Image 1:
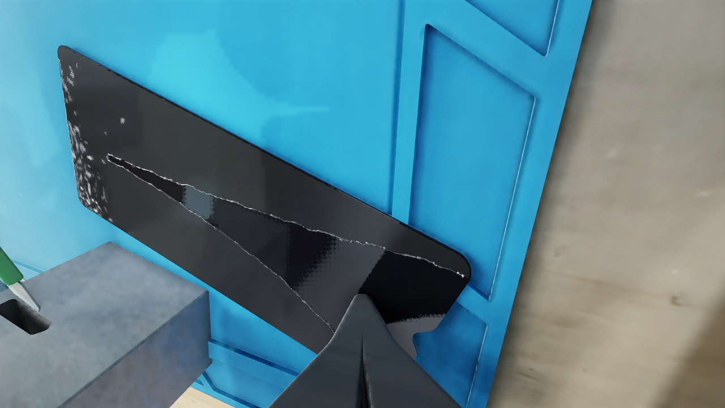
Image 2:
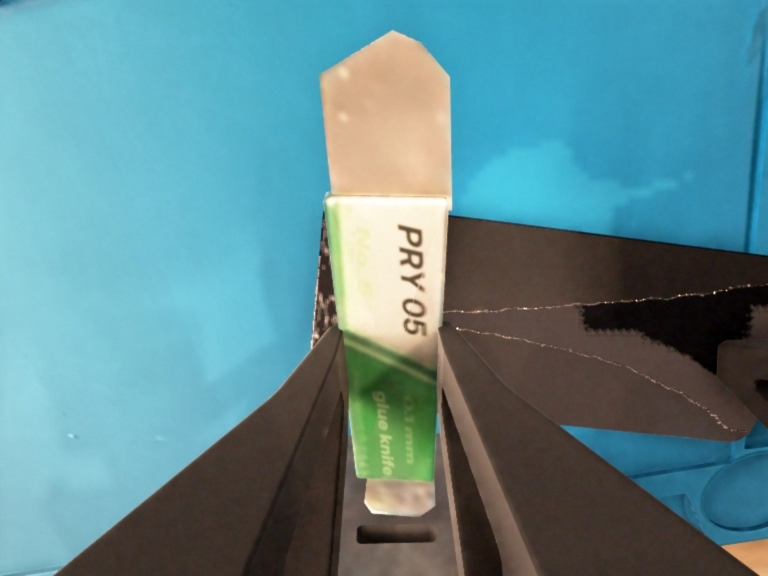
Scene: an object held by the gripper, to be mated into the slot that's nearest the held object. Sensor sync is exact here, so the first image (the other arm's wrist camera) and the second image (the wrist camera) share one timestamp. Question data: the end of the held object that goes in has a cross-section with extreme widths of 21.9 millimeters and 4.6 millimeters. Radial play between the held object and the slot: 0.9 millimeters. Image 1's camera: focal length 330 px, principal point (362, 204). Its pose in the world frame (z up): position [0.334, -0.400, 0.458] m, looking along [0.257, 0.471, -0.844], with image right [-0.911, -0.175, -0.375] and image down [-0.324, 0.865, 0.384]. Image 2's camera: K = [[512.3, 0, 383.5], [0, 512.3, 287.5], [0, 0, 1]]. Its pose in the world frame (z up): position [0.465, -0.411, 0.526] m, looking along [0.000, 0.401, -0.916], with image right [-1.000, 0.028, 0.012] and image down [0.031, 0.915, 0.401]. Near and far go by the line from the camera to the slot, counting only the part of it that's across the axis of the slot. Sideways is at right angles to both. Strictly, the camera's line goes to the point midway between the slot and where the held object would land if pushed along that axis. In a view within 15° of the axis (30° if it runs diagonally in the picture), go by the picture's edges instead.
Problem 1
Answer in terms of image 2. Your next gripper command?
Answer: Swing the object's tail end 9 degrees away from the camera, pivoting on its leading end. Turn it 3 degrees counterclockwise, as seen from its tail end. Move the object 2.6 mm toward the camera. Then guide it straight in.
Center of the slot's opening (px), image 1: (23, 316)
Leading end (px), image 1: (28, 304)
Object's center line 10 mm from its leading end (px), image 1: (14, 286)
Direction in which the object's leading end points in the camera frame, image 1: [-0.11, 0.79, 0.60]
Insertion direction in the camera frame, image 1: [-0.19, 0.86, 0.47]
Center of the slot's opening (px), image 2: (397, 533)
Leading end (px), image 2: (397, 515)
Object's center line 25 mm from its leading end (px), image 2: (397, 459)
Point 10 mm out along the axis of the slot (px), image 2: (397, 508)
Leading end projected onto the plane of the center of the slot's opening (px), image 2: (397, 526)
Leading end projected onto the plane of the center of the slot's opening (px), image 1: (32, 312)
